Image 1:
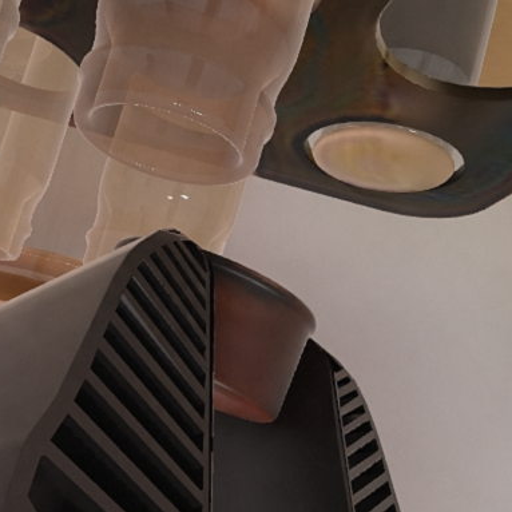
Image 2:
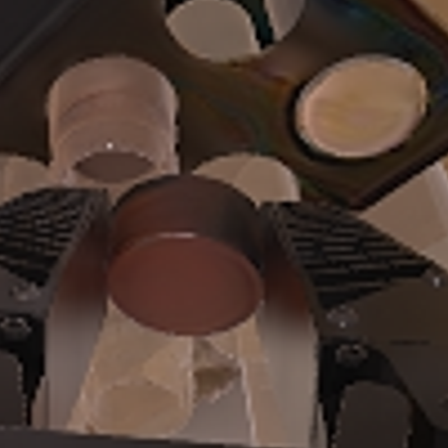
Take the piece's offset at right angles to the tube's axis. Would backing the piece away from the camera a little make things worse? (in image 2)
No

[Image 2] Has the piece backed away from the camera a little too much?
No

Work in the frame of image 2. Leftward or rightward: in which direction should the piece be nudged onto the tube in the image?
Leftward

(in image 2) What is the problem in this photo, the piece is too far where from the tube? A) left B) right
B

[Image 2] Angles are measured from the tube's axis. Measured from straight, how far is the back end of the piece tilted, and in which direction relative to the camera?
2°, away from the camera

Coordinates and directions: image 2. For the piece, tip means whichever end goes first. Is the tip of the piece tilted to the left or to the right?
The tip is tilted to the right.

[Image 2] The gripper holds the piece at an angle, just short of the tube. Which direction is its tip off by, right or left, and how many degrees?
Right, 8 degrees
